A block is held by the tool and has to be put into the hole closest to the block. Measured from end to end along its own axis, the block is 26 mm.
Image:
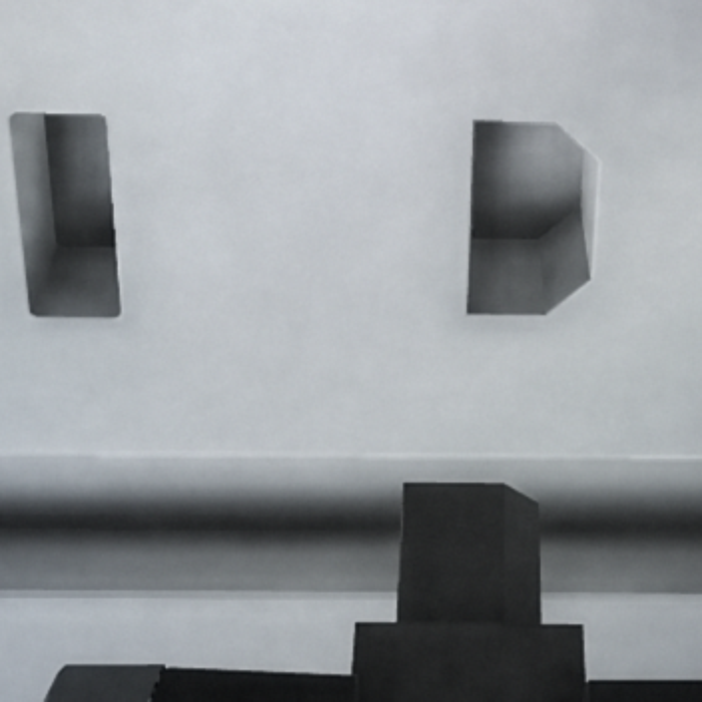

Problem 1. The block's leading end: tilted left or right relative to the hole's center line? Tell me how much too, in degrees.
2° right
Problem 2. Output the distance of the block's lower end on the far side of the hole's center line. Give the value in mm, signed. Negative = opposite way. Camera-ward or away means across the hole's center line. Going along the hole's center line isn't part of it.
1.4
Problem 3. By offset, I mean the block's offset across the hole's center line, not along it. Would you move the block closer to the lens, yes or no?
Yes
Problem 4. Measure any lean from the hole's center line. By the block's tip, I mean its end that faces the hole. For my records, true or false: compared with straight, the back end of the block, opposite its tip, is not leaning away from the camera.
False
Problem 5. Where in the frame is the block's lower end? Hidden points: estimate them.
(471, 560)
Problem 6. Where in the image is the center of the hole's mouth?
(531, 222)
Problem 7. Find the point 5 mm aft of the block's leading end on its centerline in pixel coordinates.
(470, 635)
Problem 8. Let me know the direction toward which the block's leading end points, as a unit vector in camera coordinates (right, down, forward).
[0.01, -0.61, 0.79]
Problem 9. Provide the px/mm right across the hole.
12.3
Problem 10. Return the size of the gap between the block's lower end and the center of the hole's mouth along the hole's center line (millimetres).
34.4
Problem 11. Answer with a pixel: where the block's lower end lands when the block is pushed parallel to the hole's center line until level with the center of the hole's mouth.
(464, 240)
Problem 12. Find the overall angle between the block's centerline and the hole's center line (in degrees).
14
